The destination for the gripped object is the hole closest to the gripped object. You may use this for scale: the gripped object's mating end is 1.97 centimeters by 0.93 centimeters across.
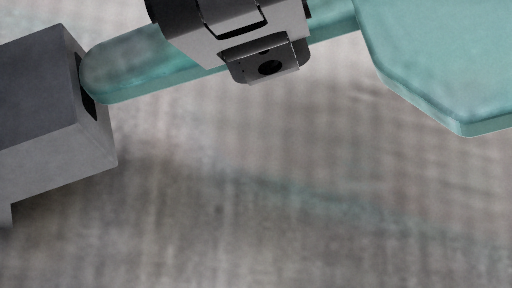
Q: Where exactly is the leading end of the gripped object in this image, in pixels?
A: (83, 82)
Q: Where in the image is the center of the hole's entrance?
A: (85, 86)
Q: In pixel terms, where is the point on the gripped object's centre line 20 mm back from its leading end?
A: (147, 60)
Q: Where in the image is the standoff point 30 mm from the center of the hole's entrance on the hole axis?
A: (181, 51)
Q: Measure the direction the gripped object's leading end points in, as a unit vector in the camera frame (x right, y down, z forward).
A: [-0.94, 0.31, 0.14]
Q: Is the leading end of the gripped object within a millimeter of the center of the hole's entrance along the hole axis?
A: Yes
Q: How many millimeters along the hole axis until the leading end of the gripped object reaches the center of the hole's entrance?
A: 0.1 mm
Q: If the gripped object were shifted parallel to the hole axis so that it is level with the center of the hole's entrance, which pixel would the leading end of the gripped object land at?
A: (83, 82)
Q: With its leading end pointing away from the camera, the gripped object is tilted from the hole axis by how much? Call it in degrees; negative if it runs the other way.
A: 0
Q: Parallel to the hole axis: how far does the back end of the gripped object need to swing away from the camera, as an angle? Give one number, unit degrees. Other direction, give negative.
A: 0
